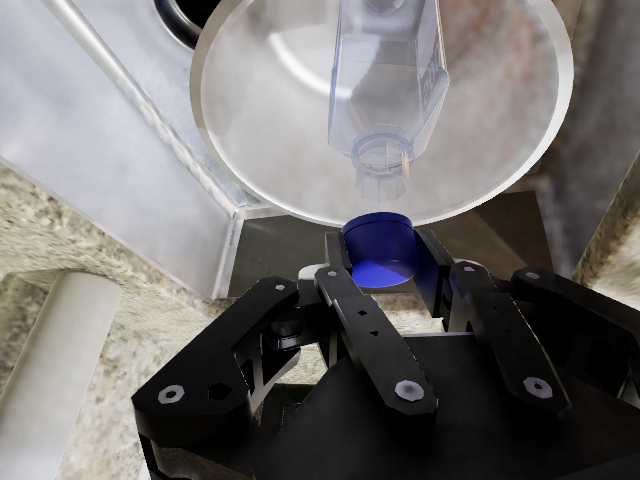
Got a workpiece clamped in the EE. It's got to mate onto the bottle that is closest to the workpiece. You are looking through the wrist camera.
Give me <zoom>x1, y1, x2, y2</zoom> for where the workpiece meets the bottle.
<zoom>310, 110, 510, 310</zoom>
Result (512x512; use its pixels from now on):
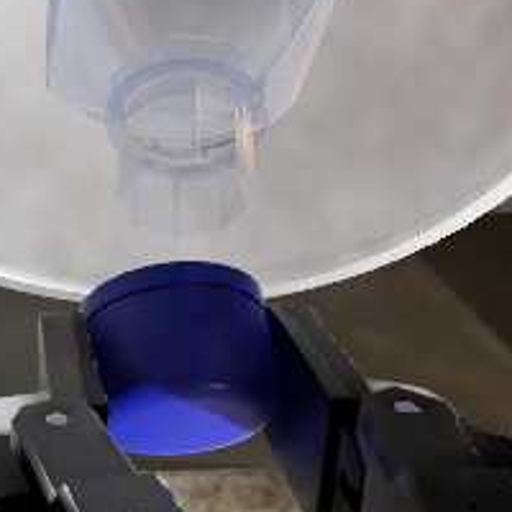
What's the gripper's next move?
Tilt the workpiece's rear end 7° left and 4° to the near side, pivoting on its leading end. Shift the workpiece 2.7 mm right and 3.7 mm to the far side. Then slide it straight on.
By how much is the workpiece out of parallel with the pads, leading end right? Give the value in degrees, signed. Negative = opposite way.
0
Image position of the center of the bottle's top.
(185, 202)
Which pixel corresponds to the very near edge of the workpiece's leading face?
(170, 261)
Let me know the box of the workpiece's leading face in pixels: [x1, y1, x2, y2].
[78, 261, 261, 349]
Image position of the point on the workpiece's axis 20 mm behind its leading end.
(183, 415)
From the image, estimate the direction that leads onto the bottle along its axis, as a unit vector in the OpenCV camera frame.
[0.08, -0.86, 0.50]
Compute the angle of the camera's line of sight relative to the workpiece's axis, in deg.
62°
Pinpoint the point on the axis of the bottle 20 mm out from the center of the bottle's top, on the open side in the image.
(185, 291)
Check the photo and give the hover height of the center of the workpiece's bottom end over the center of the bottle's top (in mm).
26.0 mm
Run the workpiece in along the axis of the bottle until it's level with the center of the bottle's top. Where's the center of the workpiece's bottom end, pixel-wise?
(171, 190)
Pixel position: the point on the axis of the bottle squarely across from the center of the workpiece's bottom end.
(185, 320)
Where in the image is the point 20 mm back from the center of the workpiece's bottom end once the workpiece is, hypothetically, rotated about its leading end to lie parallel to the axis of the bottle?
(168, 413)
